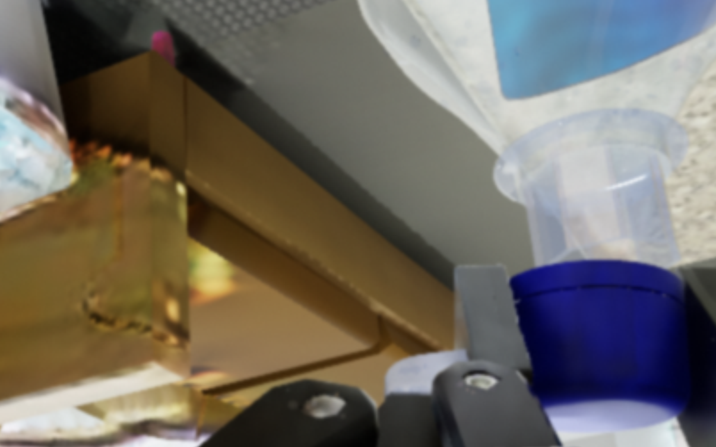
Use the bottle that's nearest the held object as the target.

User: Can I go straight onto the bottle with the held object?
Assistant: Not yet. Swing the held object's back end 7.0° right, pivoting on its leading end. Move the held object 3.8 mm right and 2.5 mm to the far side. Then guide it straight on.
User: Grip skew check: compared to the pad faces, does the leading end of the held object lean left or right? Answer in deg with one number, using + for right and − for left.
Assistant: 0.6
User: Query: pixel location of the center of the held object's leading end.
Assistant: (589, 291)
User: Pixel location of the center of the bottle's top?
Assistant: (609, 266)
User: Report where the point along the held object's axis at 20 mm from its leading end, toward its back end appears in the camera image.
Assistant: (594, 414)
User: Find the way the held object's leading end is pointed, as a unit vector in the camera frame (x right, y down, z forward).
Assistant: [0.01, -0.95, 0.30]
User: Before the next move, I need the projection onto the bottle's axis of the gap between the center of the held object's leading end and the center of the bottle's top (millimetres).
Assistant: 4.6 mm
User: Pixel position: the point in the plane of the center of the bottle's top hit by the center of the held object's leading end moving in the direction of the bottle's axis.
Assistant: (584, 264)
